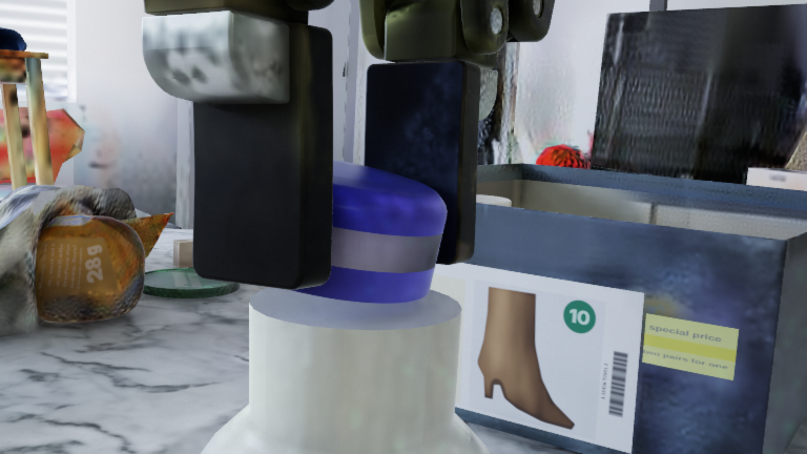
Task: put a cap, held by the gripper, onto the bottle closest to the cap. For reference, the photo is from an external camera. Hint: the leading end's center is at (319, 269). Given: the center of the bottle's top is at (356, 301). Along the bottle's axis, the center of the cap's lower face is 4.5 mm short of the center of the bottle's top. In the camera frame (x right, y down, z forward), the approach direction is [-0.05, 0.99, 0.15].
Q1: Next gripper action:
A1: Swing the cap's top 8.4° to the left, pivoting on its leading end. Move the cap 7 mm to the right and 4 mm toward the viewer. Then slide it straight on.

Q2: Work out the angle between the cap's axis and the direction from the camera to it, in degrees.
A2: 76.6

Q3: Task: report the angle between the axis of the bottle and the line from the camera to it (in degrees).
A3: 76.5

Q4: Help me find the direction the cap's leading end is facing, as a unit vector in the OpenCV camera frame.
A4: [-0.20, 0.97, 0.17]

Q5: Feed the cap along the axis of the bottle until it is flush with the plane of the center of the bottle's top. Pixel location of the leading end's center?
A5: (318, 294)

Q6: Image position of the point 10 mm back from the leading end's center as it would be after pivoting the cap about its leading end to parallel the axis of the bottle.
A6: (322, 212)
